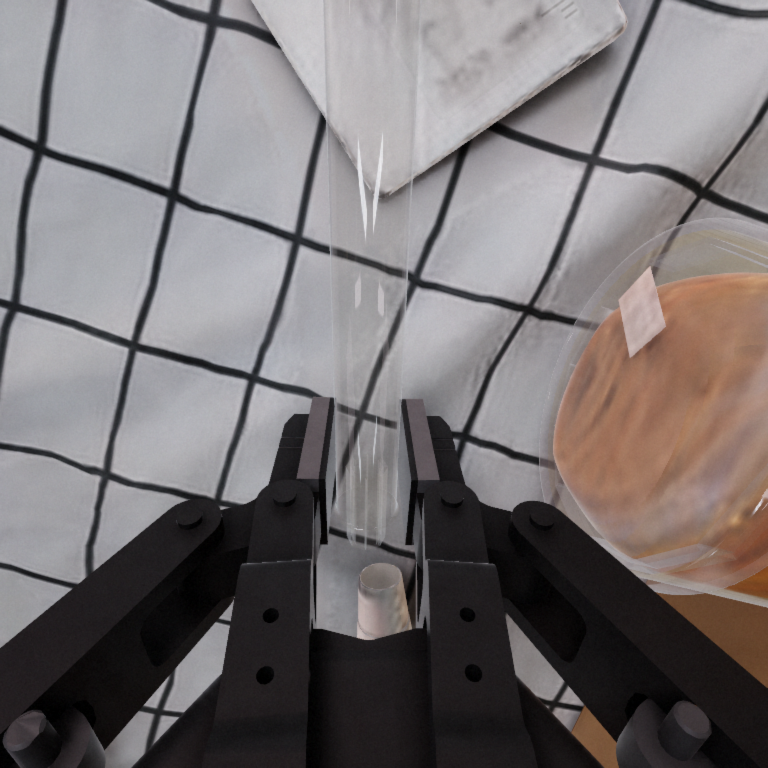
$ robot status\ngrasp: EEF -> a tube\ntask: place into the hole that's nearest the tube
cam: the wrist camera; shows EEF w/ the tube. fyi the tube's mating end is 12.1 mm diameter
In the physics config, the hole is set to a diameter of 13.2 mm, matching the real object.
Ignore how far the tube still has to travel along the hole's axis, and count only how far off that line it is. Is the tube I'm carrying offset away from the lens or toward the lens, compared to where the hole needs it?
It's offset away from the lens.
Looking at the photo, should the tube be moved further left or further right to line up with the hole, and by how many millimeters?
Further right, 3.6 mm
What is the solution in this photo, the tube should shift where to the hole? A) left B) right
B
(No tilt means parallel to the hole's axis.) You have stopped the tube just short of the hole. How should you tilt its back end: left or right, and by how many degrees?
Left, 4°
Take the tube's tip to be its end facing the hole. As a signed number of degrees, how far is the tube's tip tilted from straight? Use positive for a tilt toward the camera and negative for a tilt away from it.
-13°
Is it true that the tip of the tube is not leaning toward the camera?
Yes
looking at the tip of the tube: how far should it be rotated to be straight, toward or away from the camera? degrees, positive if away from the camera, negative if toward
-13°
